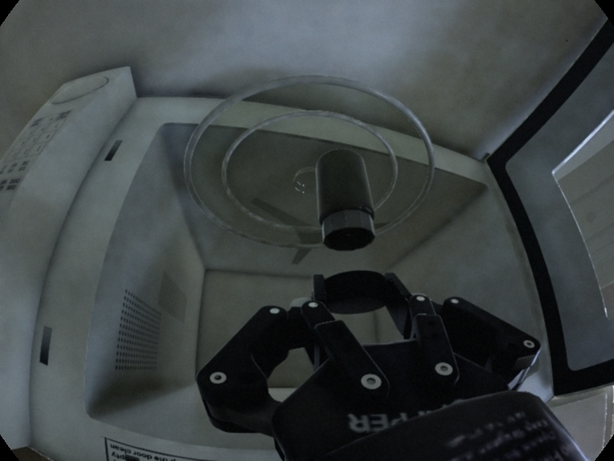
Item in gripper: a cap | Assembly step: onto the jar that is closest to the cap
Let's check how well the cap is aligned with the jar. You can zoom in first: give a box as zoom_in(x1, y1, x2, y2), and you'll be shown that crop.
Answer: zoom_in(290, 180, 430, 320)
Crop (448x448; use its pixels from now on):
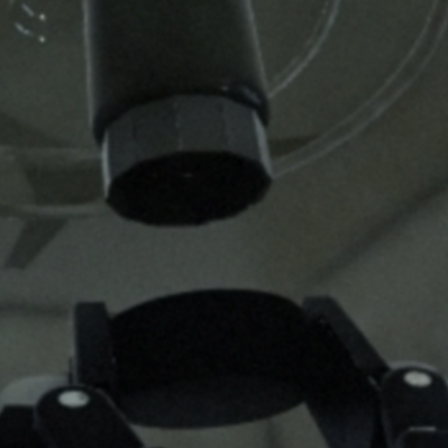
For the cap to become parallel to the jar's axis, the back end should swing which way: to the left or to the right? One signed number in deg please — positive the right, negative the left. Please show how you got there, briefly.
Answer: Leading end at (204, 326)
10 mm back along its center line: (207, 372)
If it were straight, that would be at (208, 372)
The difference has a component of 0.3 px to the left
At about 4.93 px/mm, that's 0.3 / 4.93 = 0.1 mm
Its back end leans asin(0.1 / 10) = 1° that way, so its leading end points to the right
So: 1
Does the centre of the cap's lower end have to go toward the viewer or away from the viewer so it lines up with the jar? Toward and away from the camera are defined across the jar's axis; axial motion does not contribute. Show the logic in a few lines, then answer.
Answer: Leading end at (204, 326), jar at (189, 192)
Gap along the axis ≈ 30.1 mm
Pushed straight on, it lands at (191, 197)
Its miss has a component of 5.5 px away from the viewer
Scale that way ≈ 2.03 px/mm
Offset = 5.5 / 2.03 = 2.7 mm
So: Toward
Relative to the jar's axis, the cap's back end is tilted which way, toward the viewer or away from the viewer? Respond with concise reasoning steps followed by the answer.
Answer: If it were straight, the cap would be seen about 73° from end-on
It's seen about 70° from end-on
Its back end leans 73 - 70 = 3° toward the viewer, so its leading end points away from the viewer
So: Toward
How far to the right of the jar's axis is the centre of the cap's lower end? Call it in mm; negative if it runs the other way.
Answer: 0.3
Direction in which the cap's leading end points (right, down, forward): [0.00, -0.84, 0.54]
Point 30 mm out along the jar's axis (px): (202, 322)
